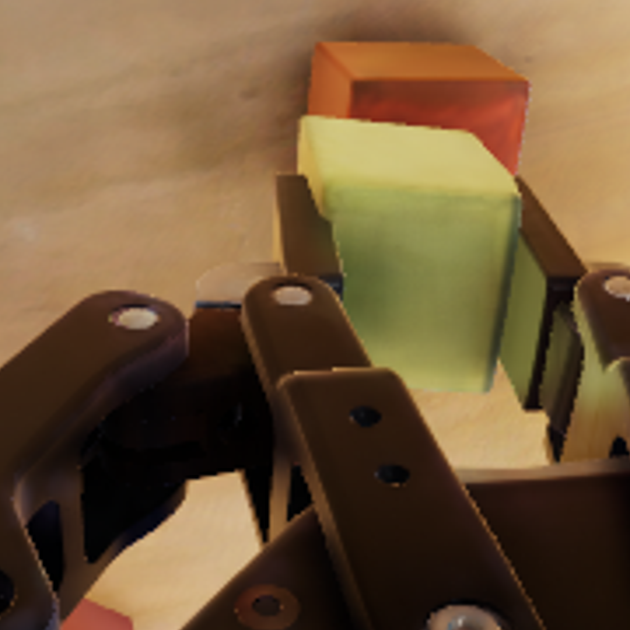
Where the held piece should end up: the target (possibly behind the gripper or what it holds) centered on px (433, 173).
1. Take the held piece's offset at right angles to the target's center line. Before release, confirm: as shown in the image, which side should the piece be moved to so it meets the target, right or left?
Right
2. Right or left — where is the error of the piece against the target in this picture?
Left
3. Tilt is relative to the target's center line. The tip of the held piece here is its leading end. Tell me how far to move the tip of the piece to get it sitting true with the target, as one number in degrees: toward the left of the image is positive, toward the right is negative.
15°
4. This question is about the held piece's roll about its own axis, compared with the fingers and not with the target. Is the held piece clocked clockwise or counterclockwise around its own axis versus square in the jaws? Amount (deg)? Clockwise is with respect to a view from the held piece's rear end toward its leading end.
0 degrees
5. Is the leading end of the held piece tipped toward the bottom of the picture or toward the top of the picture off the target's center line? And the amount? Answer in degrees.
Up, 1 degree
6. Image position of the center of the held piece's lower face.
(380, 212)
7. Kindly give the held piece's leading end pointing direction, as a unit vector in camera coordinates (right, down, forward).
[0.04, -0.29, 0.96]
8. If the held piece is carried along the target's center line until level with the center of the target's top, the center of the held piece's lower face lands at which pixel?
(351, 177)
